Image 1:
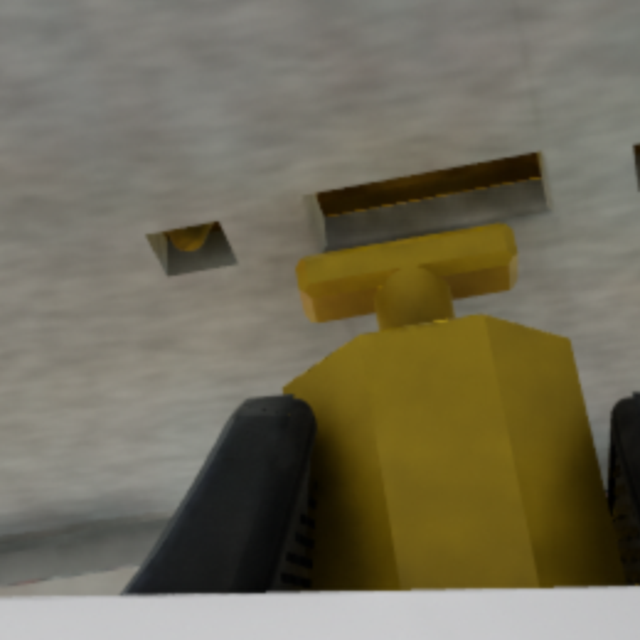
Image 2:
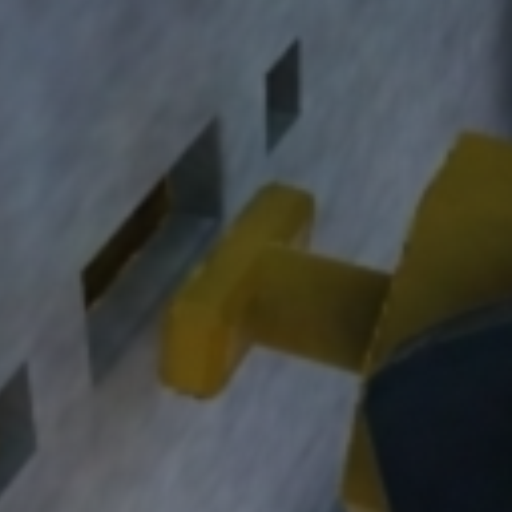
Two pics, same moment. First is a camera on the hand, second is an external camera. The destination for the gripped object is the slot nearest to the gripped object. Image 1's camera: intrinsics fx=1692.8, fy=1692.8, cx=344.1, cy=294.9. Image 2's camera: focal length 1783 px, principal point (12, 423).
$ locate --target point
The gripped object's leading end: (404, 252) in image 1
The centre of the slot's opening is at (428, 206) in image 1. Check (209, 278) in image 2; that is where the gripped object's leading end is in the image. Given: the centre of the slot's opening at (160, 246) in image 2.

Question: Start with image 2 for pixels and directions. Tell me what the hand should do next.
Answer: Tilt the gripped object's rear end 4° toward the top of the picture and 7° toward the viewer, pivoting on its leading end. Twist it 6° anticlockwise, as seen from its rear end. Move the gripped object 1 mm toward the top of the picture and 2 mm away from the viewer. Then slide it straight in.
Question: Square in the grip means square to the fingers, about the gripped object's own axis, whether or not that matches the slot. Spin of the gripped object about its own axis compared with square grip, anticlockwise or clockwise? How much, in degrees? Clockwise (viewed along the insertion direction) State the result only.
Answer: anticlockwise, 2°
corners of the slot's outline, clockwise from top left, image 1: (306, 199), (537, 156), (548, 213), (326, 253)
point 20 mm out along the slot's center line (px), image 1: (450, 388)
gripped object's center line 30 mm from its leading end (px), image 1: (460, 560)
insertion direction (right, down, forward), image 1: [-0.07, -0.82, 0.57]
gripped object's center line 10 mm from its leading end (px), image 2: (351, 317)
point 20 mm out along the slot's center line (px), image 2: (439, 301)
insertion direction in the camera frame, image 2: [-0.87, -0.22, 0.43]
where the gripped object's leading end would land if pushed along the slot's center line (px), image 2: (143, 265)
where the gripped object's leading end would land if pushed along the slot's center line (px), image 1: (399, 210)
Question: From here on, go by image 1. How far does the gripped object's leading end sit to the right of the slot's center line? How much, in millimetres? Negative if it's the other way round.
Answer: -3
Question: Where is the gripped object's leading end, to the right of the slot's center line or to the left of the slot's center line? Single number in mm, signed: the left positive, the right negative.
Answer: 3
